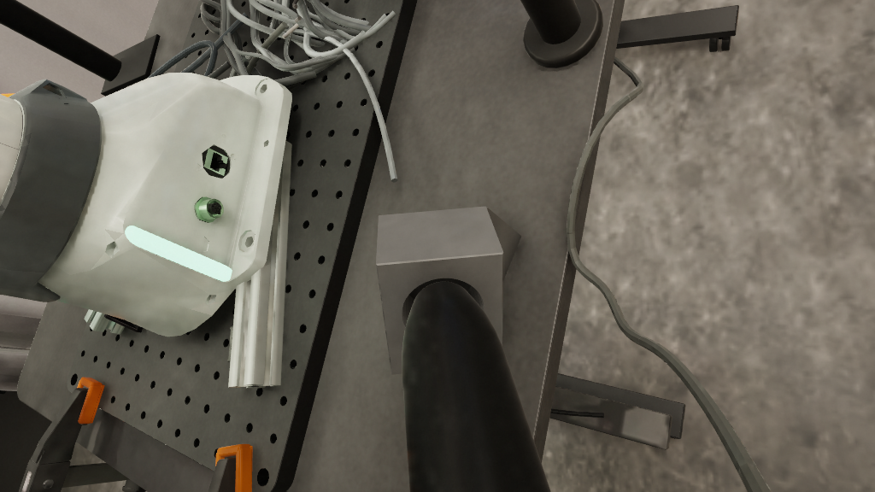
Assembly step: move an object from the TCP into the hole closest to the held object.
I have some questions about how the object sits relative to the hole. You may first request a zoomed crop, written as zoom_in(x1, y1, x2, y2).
zoom_in(220, 82, 630, 492)
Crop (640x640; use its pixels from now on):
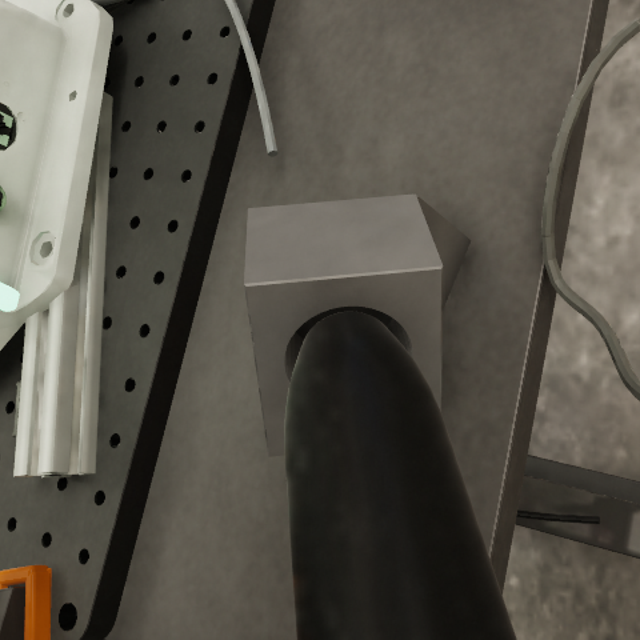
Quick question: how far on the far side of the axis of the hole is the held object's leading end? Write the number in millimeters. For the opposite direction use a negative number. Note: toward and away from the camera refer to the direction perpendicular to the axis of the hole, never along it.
-14.9
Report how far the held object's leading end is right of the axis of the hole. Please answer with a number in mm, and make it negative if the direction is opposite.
-0.1
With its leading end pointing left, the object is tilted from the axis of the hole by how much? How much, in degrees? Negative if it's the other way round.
+1
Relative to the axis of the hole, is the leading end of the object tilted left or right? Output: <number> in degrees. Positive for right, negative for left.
-1
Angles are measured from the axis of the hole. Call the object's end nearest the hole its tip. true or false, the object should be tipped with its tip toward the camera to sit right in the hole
false
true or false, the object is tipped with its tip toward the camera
true
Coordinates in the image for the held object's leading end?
(346, 345)
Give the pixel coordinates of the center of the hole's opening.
(349, 360)
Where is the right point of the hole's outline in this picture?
(413, 351)
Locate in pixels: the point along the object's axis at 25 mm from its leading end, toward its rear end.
(357, 406)
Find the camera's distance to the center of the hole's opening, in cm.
23.6 cm
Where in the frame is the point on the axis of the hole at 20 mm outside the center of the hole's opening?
(355, 404)
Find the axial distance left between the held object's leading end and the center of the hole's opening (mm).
12.1
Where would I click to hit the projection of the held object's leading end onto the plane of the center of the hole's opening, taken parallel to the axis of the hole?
(343, 320)
